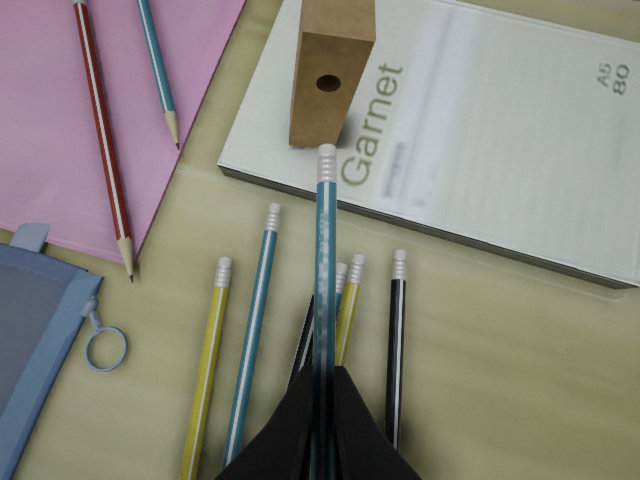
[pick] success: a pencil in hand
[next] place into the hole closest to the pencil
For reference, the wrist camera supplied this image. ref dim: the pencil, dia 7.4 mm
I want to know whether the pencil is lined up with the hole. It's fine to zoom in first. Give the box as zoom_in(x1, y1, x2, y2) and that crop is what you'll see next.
zoom_in(210, 40, 450, 280)
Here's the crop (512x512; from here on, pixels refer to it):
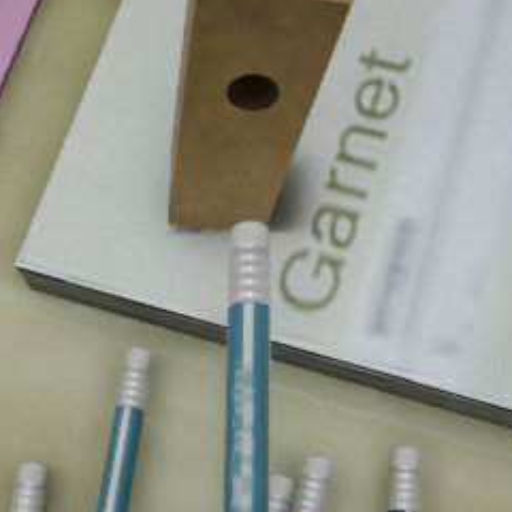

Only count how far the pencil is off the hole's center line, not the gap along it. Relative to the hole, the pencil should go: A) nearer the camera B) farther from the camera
A

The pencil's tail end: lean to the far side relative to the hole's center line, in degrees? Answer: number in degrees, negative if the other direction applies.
0

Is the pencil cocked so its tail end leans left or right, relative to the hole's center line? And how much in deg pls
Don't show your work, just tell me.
0°

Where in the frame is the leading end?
(250, 228)

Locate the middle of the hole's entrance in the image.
(252, 93)

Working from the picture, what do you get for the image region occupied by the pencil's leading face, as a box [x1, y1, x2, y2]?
[231, 218, 269, 237]

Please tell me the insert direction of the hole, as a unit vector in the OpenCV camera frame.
[0.02, -0.97, 0.24]

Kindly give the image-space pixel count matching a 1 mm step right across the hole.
5.8

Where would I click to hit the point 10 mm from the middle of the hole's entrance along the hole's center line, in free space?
(252, 144)

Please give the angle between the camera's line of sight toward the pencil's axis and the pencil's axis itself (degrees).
60°

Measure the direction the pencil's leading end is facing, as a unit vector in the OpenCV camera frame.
[0.02, -0.97, 0.24]

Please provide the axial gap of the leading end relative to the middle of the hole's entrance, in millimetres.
21.8 mm

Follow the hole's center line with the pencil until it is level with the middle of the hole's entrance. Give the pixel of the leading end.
(251, 118)

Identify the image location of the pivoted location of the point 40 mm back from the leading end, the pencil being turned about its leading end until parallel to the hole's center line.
(247, 454)

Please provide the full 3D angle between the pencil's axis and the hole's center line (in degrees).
0°
